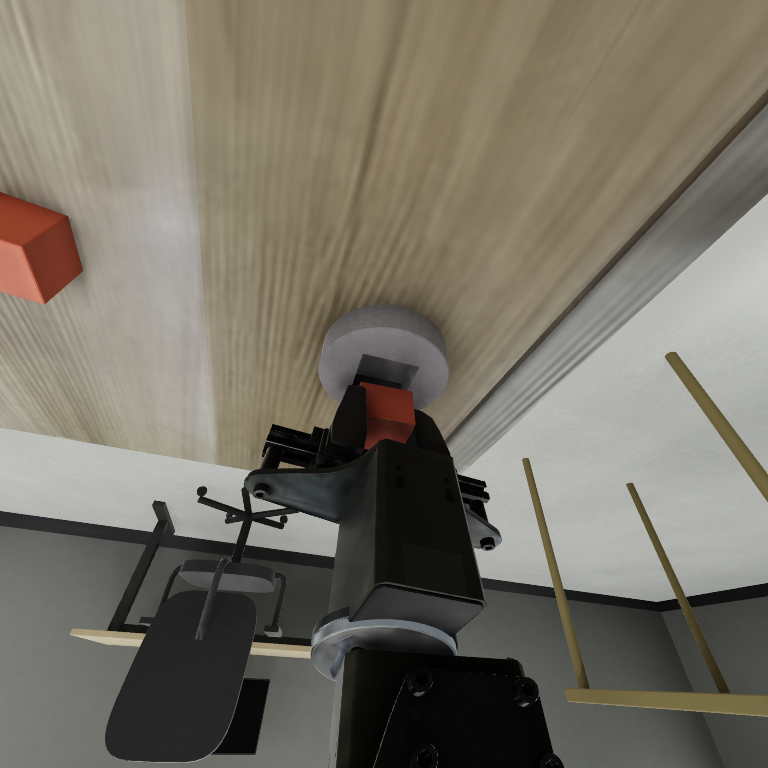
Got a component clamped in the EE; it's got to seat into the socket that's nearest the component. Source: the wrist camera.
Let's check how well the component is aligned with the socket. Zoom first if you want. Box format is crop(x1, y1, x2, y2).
crop(310, 310, 470, 470)
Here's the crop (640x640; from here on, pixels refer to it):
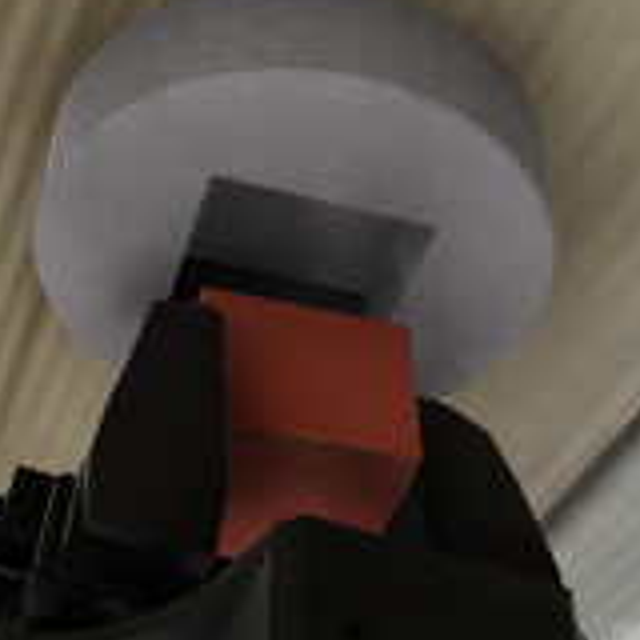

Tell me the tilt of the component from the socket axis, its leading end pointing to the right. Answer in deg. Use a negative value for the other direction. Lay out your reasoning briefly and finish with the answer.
Leading end at (285, 385)
20 mm back along its center line: (281, 479)
If it were straight, that would be at (278, 505)
The difference has a component of 1.8 px to the right
At about 7.63 px/mm, that's 1.8 / 7.63 = 0.2 mm
Its tail end leans asin(0.2 / 20) = 1° that way, so its leading end points to the left
Final answer: -1

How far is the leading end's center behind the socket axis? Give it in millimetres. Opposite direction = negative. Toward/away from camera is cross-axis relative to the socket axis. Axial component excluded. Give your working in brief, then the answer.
Leading end at (285, 385), socket at (294, 275)
Gap along the axis ≈ 9.9 mm
Pushed straight in, it lands at (288, 332)
Its miss has a component of 56.8 px away from the viewer
Scale that way ≈ 4.56 px/mm
Offset = 56.8 / 4.56 = 12.5 mm
Final answer: 12.5

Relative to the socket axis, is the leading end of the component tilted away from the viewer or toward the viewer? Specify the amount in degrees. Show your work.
If it were straight, the component would be seen about 53° from end-on
It's seen about 38° from end-on
Its tail end leans 53 - 38 = 15° toward the viewer, so its leading end points away from the viewer
Final answer: 15° away

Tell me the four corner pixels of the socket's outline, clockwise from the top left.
(211, 174), (438, 228), (365, 363), (161, 319)

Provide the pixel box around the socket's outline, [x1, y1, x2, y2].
[161, 174, 438, 363]

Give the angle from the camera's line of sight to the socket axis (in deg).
48

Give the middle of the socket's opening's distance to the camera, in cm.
19.2 cm

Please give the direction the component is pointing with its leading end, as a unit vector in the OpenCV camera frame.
[0.02, -0.56, 0.83]

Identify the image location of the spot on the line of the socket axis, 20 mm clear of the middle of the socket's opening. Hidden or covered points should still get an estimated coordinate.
(287, 389)

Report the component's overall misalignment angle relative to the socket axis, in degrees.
15
